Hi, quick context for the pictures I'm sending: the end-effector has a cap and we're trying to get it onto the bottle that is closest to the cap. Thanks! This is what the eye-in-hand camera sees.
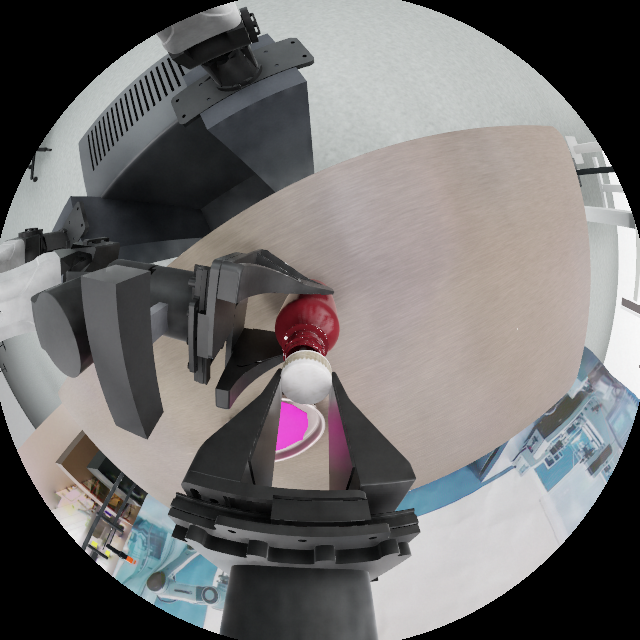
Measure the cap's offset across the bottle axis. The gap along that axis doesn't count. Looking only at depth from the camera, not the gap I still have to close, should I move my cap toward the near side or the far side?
Toward the near side.

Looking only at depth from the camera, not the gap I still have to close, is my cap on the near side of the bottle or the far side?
It's on the far side.

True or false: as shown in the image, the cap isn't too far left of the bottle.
True
